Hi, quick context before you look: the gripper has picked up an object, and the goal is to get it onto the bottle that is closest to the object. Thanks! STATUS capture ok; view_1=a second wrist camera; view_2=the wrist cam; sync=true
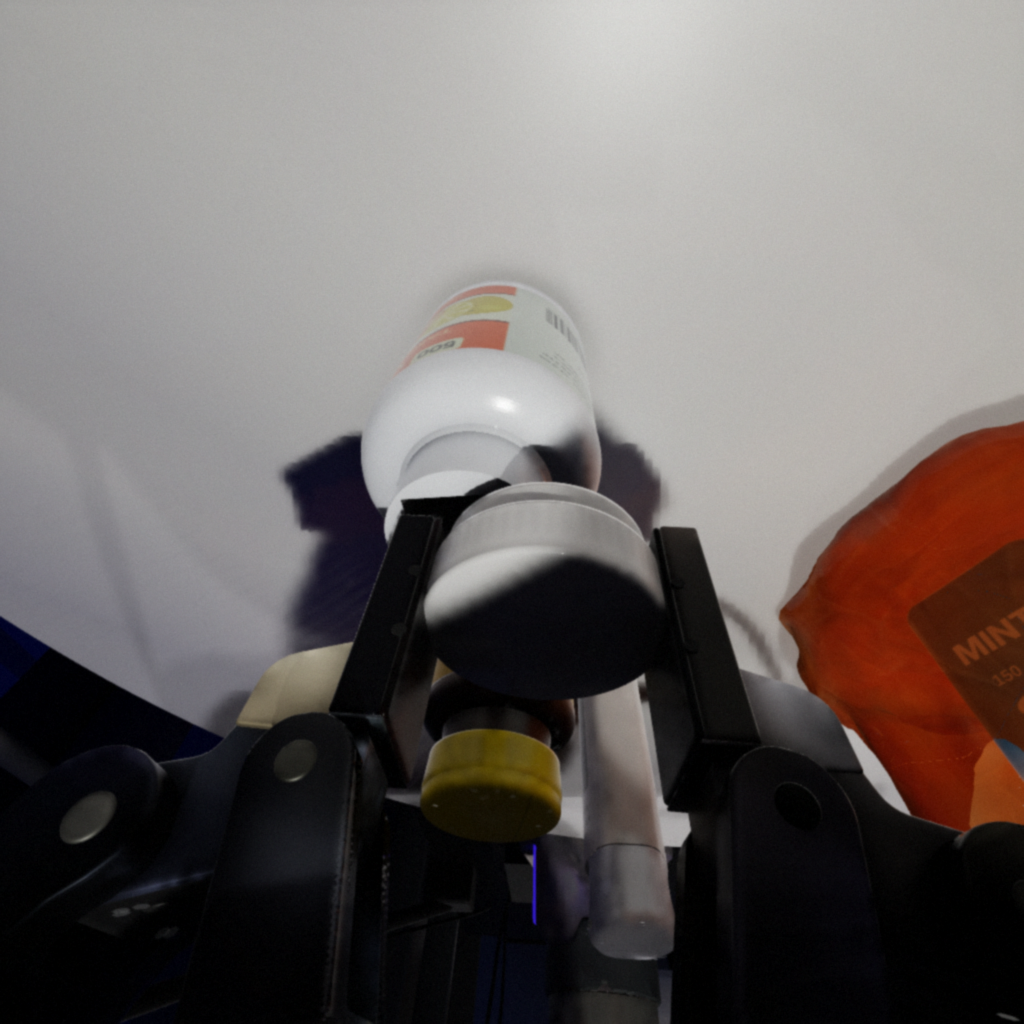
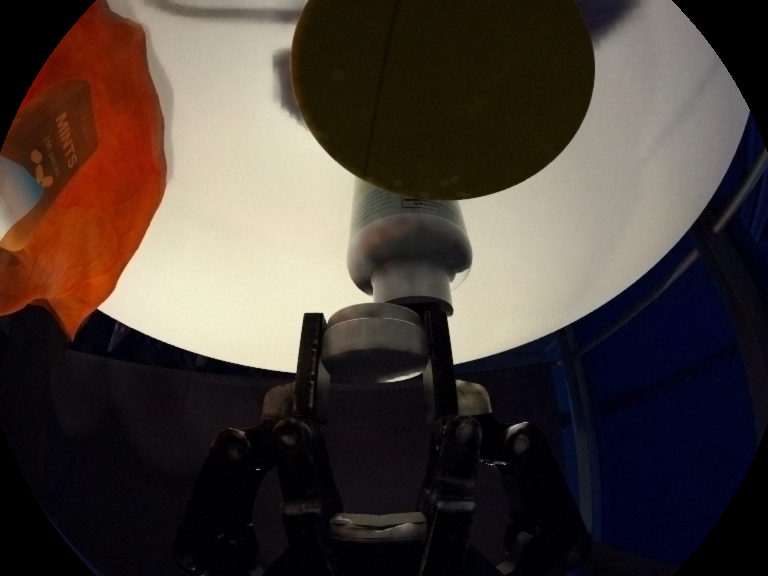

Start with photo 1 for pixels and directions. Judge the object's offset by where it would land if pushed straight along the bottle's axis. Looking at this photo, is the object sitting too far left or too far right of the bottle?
It's sitting too far right.

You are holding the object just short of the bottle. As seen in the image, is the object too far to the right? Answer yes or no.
Yes

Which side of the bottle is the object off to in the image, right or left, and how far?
Right, 15.2 mm

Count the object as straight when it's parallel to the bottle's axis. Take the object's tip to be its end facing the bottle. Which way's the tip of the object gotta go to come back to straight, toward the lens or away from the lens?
Away

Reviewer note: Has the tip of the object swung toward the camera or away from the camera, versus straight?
The tip has swung 3° toward the camera.

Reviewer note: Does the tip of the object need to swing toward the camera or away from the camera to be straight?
The tip needs to swing 3° away from the camera.
